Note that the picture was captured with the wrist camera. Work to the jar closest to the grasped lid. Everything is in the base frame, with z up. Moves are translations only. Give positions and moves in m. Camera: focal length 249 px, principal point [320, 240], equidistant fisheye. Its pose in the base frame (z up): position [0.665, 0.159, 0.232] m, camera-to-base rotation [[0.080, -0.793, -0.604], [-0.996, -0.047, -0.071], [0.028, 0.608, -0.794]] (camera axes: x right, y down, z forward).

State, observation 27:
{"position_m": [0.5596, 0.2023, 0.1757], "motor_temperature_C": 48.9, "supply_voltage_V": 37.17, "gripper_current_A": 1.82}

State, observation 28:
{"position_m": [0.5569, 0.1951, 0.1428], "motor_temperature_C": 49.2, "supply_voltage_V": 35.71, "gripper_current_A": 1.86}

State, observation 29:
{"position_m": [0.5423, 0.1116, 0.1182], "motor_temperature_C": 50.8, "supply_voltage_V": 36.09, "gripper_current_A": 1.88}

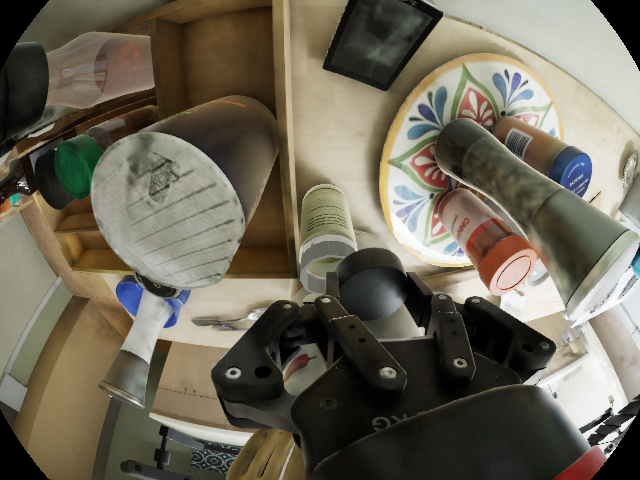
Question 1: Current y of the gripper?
0.1116
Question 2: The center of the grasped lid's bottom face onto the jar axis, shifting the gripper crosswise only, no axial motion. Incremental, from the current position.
[-0.0070, 0.0251, 0.0000]
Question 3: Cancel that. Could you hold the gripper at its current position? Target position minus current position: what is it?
[0.0000, 0.0000, 0.0000]
